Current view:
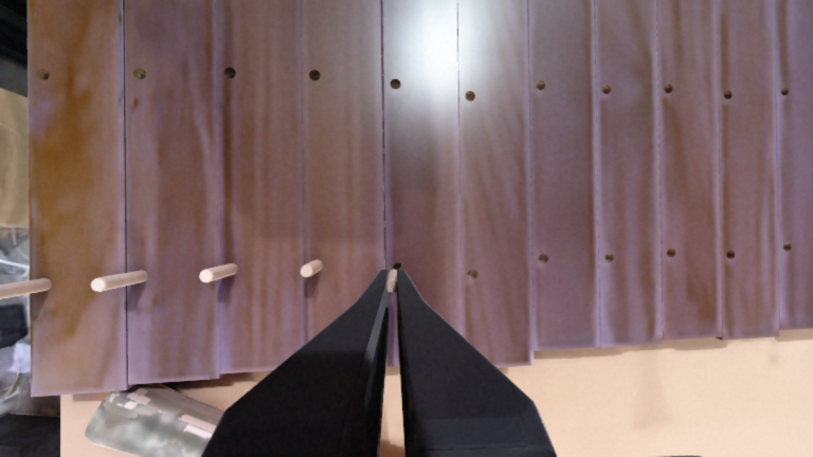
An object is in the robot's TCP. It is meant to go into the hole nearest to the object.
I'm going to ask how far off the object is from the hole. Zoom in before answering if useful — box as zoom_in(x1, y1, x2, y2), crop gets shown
zoom_in(340, 230, 450, 340)
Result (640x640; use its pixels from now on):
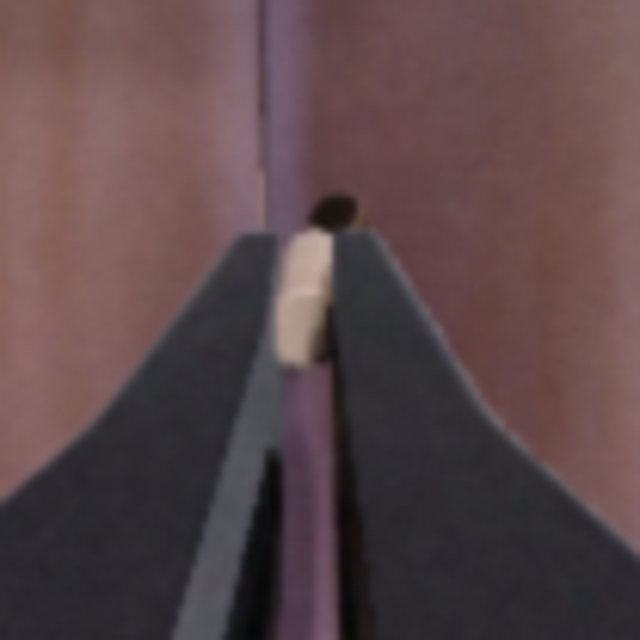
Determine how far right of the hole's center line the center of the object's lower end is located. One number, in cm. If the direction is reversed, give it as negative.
-0.24
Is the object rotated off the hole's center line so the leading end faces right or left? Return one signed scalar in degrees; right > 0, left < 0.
+4
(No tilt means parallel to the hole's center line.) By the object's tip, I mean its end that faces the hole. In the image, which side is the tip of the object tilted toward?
Right
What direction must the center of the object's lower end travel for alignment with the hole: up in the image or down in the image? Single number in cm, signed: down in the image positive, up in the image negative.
-0.28
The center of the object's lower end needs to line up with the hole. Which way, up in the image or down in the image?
Up
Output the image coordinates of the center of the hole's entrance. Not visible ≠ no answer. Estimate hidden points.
(339, 224)
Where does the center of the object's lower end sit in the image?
(313, 262)
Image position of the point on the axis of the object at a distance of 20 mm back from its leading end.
(307, 303)
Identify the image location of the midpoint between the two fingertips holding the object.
(308, 295)
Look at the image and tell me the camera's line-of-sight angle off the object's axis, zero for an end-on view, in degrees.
9
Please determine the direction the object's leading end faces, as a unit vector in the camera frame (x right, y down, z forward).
[-0.03, 0.02, 1.00]
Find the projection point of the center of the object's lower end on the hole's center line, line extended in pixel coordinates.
(341, 229)
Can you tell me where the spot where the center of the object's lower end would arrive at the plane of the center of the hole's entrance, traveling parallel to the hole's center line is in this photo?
(312, 257)
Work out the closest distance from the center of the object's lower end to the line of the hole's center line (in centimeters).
0.37
